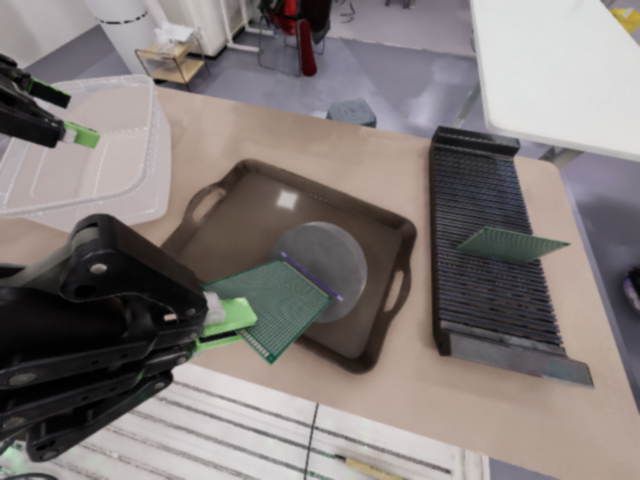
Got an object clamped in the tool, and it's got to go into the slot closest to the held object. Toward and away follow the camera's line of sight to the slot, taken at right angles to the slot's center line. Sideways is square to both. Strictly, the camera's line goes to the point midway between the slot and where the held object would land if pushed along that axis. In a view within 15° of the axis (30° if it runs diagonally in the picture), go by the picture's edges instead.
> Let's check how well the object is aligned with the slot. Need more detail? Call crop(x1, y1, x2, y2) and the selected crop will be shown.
crop(220, 210, 370, 360)
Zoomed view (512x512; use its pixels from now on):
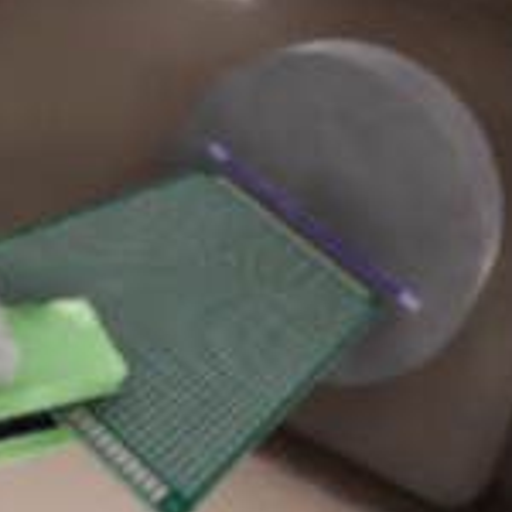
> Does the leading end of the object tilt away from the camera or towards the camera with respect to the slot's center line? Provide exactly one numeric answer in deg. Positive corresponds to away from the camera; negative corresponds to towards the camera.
3
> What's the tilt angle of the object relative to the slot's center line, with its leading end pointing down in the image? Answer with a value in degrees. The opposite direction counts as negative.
3
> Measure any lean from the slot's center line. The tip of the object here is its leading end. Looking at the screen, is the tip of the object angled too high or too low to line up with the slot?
Too low
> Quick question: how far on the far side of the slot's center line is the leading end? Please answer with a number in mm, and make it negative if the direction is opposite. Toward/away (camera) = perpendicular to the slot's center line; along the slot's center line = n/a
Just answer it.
0
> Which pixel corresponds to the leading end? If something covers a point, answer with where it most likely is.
x=293, y=233
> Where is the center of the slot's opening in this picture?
x=310, y=223
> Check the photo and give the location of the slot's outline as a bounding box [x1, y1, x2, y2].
[222, 153, 403, 298]
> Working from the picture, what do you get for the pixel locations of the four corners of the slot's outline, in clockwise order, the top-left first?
x=227, y=153, x=403, y=290, x=398, y=298, x=222, y=161
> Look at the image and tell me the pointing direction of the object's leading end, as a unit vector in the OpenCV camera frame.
[0.39, -0.11, 0.92]
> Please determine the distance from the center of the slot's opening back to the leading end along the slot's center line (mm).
12 mm
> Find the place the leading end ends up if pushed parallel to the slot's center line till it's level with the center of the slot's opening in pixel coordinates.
x=307, y=222
